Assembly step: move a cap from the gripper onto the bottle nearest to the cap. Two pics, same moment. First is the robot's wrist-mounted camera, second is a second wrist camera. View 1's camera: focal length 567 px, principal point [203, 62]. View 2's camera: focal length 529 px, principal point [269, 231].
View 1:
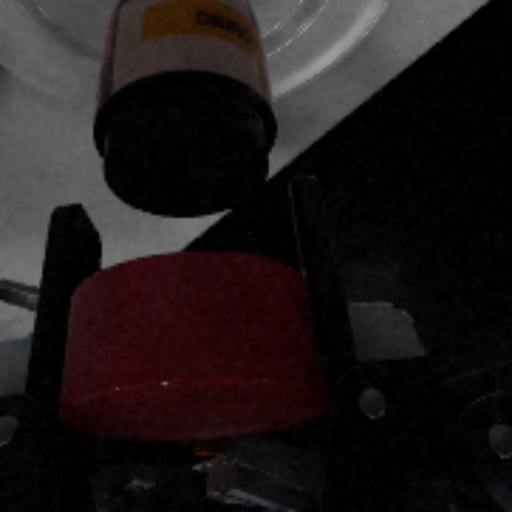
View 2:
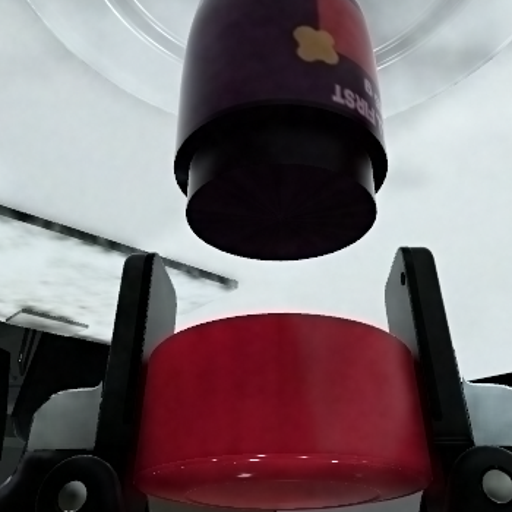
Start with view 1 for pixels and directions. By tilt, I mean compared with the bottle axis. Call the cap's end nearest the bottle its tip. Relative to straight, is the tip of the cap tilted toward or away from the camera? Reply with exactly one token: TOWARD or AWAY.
TOWARD
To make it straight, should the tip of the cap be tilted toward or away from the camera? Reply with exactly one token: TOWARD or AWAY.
AWAY
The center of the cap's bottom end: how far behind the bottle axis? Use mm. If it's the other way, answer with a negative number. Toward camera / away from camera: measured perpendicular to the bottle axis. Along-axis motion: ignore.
0
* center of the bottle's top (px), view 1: [186, 172]
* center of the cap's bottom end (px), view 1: [192, 300]
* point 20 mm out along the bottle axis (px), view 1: [188, 244]
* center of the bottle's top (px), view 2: [281, 219]
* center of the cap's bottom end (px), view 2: [280, 368]
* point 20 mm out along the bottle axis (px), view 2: [282, 304]
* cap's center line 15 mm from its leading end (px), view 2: [281, 451]
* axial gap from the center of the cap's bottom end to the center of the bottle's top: 33 mm
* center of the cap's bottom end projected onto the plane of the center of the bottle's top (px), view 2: [278, 220]
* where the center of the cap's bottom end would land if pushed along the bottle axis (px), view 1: [188, 171]
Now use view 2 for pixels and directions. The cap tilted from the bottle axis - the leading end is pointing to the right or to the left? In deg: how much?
0 degrees
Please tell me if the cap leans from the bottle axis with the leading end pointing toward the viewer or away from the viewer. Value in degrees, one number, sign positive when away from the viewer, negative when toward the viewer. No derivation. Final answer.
5
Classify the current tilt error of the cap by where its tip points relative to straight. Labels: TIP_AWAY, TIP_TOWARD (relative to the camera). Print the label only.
TIP_AWAY
